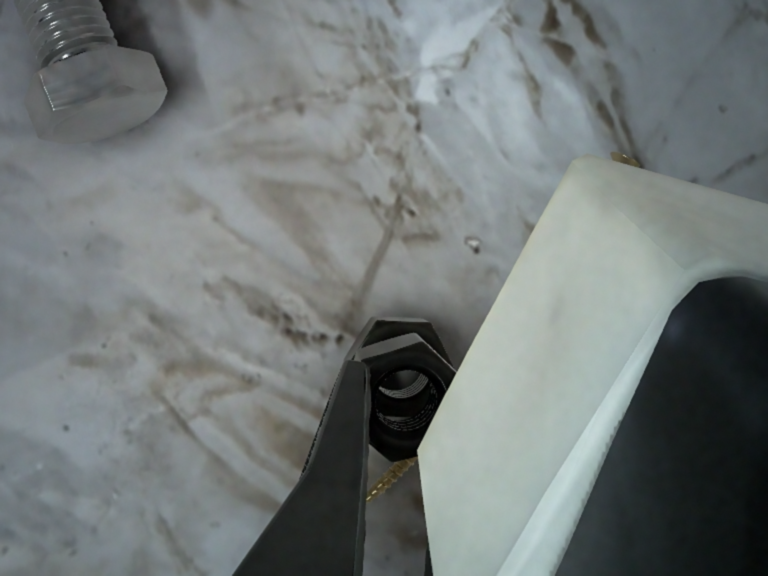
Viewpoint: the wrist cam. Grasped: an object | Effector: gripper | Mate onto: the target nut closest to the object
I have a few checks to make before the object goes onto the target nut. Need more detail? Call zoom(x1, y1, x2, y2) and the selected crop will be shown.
zoom(280, 300, 470, 490)
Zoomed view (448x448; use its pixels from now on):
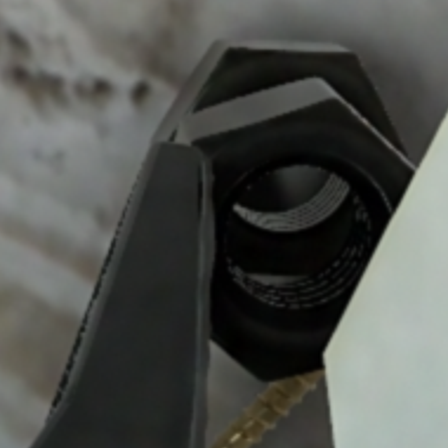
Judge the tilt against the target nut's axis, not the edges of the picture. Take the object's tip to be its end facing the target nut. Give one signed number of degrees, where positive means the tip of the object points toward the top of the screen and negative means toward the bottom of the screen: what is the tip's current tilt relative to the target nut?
4
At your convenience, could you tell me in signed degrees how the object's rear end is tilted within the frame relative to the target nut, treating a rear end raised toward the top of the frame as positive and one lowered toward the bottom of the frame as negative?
-4°
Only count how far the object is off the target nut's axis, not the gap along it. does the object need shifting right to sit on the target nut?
yes
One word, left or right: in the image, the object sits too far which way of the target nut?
left
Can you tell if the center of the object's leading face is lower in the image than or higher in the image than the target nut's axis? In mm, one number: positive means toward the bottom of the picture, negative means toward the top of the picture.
2.3
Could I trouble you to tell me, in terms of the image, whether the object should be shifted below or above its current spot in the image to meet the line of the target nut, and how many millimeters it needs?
Above, 2.3 mm
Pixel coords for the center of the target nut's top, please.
[286, 164]
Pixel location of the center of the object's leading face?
[281, 209]
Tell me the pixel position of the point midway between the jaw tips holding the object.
[298, 220]
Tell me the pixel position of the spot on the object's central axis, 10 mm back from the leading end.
[298, 239]
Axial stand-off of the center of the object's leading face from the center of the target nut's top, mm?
Hard to tell when looking along the axis: roughly 3 to 22 mm. A look from the side would settle it.
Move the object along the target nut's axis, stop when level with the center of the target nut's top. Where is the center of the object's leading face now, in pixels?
[264, 189]
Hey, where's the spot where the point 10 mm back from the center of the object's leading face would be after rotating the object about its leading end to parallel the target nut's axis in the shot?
[299, 230]
